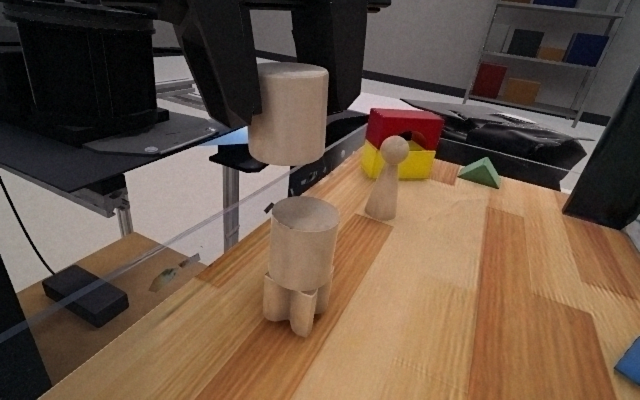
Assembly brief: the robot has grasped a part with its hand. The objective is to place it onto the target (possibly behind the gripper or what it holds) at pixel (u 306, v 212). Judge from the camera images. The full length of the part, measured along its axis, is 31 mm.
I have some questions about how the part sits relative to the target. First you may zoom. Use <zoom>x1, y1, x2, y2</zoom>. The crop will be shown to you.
<zoom>140, 0, 430, 290</zoom>
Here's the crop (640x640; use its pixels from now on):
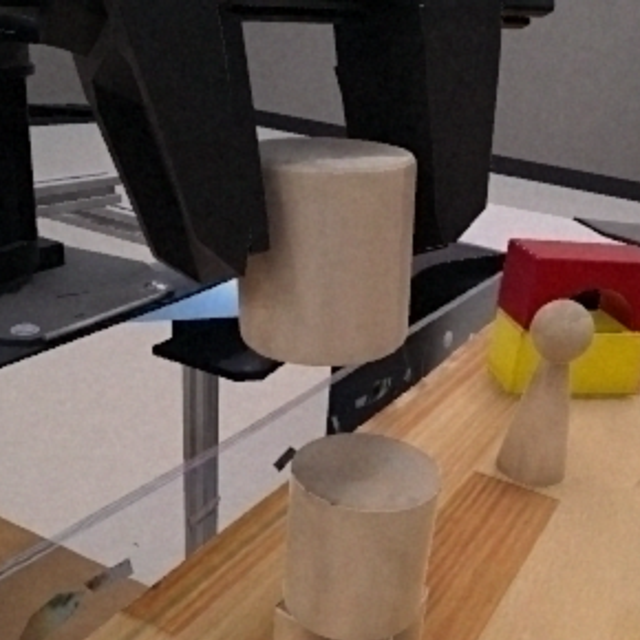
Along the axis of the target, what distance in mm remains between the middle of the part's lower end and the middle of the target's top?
24.7 mm
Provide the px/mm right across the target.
5.3
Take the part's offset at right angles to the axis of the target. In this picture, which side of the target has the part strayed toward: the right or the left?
It has strayed toward the left.
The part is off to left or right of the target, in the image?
Left
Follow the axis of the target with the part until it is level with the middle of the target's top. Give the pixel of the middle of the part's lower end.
(315, 457)
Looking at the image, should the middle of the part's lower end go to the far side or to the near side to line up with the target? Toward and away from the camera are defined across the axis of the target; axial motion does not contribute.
near side
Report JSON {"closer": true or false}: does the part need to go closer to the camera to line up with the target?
{"closer": true}
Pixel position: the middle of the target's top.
(367, 468)
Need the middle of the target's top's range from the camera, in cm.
14.4 cm
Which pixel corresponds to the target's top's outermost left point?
(290, 461)
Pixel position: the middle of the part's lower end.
(324, 335)
